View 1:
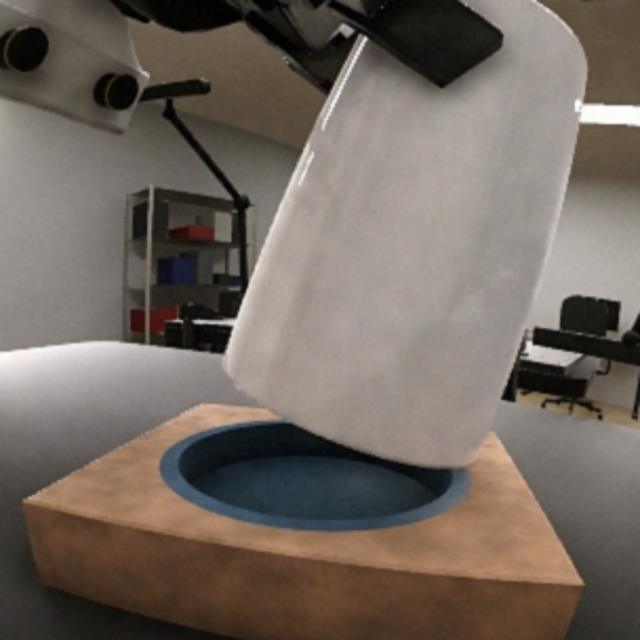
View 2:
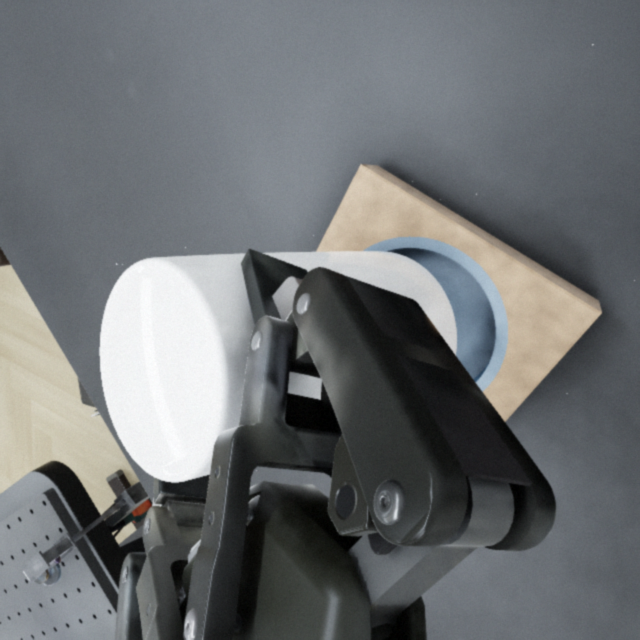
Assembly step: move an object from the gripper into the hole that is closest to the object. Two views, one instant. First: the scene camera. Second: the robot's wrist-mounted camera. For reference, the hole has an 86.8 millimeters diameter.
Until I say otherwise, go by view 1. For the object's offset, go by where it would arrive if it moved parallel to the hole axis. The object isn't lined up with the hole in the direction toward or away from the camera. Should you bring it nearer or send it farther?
Nearer
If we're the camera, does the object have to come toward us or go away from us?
toward us
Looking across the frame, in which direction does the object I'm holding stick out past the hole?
To the right.
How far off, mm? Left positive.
-10.3 mm
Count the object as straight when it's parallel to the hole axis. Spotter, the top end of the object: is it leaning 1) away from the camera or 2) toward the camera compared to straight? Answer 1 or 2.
2
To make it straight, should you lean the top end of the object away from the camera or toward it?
away
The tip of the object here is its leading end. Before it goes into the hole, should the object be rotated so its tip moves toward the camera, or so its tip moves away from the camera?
It should be rotated so its tip moves toward the camera.
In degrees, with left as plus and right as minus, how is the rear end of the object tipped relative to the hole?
-16.1°
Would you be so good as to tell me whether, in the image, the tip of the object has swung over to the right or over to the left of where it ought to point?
It has swung 16.1° over to the left.
